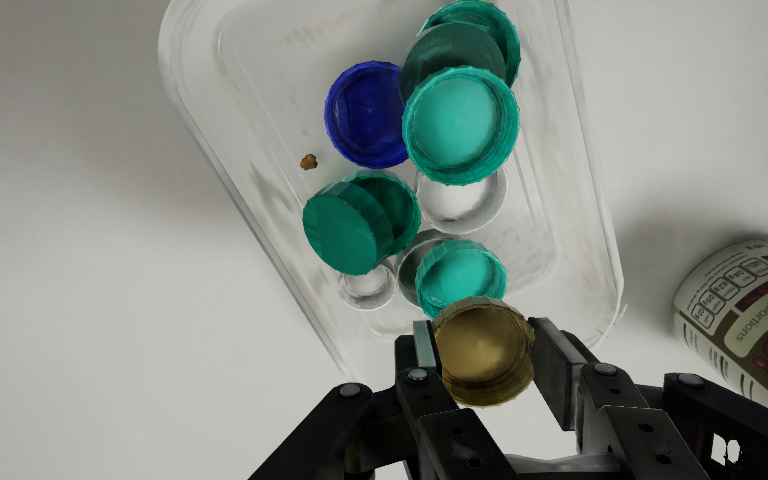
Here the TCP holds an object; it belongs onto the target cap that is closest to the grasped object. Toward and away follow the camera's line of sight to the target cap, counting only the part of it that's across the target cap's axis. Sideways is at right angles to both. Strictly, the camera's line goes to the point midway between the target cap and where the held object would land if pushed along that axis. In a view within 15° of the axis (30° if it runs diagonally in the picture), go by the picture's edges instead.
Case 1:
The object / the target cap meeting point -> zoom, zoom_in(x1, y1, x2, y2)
zoom_in(360, 180, 620, 440)
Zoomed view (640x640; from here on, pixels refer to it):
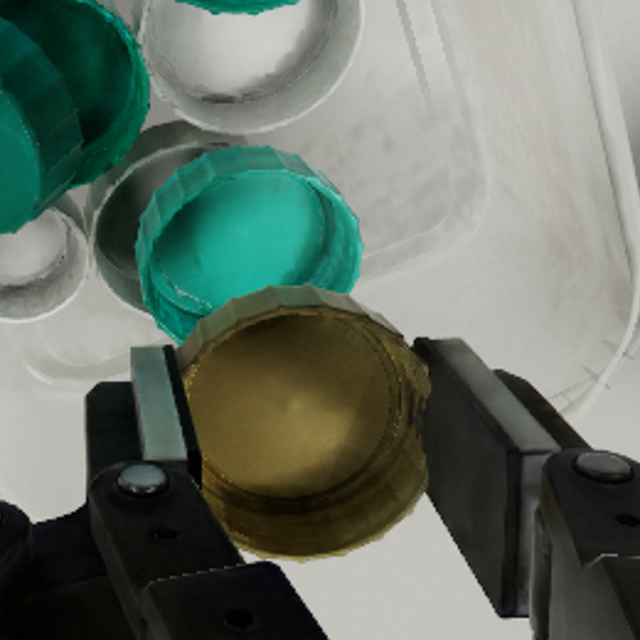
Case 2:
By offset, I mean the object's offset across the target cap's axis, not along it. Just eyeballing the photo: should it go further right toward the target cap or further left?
It should go further right.
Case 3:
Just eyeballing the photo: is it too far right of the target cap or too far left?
It's too far left.
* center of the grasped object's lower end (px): [287, 402]
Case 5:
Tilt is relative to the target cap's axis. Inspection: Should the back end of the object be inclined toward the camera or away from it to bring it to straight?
The back end should be inclined 15° away from the camera.
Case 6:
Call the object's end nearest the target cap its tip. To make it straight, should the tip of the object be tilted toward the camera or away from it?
The tip should be tilted 15° toward the camera.
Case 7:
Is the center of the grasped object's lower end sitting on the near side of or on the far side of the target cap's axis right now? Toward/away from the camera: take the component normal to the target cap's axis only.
far side
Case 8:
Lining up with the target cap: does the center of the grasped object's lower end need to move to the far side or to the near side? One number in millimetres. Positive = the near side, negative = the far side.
2.1
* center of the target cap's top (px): [253, 269]
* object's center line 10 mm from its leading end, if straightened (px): [306, 447]
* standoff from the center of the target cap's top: 32.3 mm
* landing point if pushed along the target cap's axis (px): [239, 285]
